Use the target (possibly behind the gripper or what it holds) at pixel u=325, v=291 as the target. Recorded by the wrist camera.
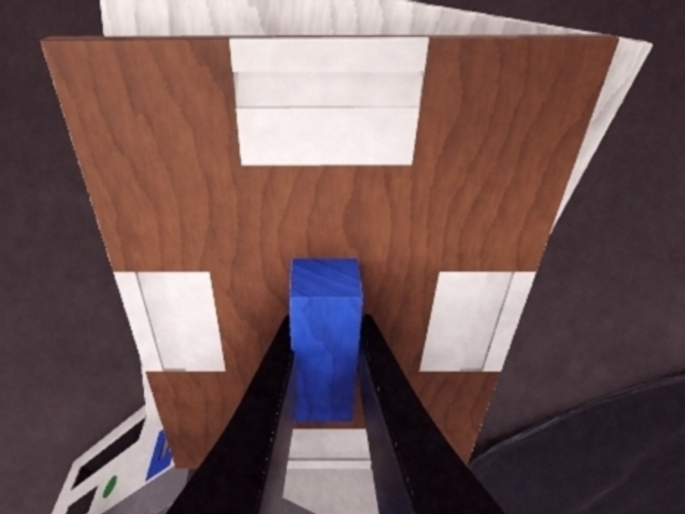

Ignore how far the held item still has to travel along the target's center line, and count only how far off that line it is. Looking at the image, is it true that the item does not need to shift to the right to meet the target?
No
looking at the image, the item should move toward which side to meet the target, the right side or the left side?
the right side
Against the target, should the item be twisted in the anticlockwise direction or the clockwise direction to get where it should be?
clockwise
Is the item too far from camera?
Yes
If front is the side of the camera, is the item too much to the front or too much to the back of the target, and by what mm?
Too much to the back, 6.2 mm.
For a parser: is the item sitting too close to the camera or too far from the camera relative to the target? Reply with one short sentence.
It is too far from the camera.
